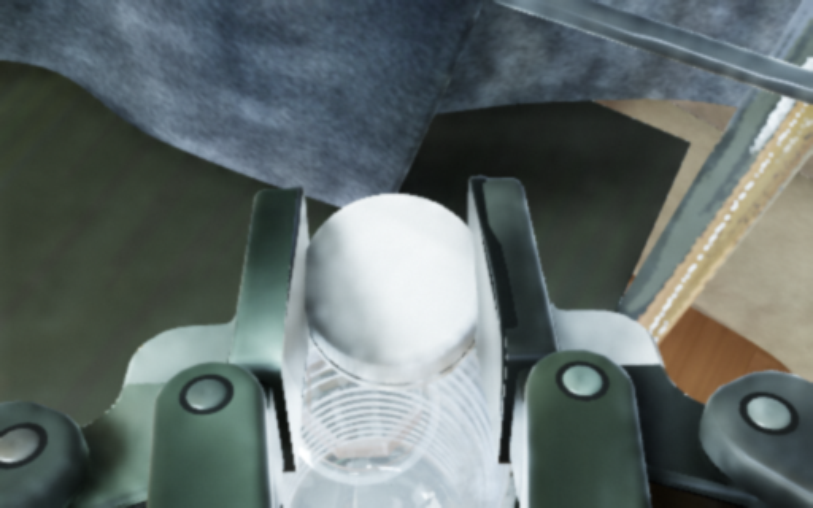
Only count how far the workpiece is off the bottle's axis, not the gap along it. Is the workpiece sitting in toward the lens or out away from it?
out

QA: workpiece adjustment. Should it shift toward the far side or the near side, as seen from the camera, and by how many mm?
Near side, 6 mm

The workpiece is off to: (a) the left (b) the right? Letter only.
b

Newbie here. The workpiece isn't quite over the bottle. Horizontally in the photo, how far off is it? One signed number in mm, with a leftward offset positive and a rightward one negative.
-6 mm
